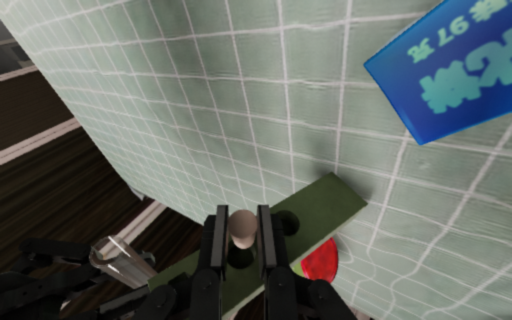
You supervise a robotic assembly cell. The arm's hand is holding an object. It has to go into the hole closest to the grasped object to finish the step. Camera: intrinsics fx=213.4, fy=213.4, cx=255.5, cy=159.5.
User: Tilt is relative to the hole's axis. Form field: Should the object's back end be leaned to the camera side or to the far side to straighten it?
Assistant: The back end should be leaned 3° to the far side.
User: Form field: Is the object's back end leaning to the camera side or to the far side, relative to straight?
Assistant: The back end leans 3° to the camera side.
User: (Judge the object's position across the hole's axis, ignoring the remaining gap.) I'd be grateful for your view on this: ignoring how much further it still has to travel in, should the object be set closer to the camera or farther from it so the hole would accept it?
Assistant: closer
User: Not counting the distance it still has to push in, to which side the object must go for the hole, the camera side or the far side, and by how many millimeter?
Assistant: To the camera side, 8.6 mm.
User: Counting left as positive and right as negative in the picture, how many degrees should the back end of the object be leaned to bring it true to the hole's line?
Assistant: -4°
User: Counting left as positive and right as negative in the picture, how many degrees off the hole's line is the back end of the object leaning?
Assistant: 4°
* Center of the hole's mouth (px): [240, 252]
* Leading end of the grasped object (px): [243, 237]
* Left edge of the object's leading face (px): [233, 237]
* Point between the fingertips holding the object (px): [243, 222]
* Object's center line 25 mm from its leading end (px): [242, 224]
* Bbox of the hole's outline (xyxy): [224, 237, 255, 269]
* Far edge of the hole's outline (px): [241, 237]
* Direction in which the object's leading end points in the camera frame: [-0.01, 0.63, 0.77]
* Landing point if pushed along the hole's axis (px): [243, 240]
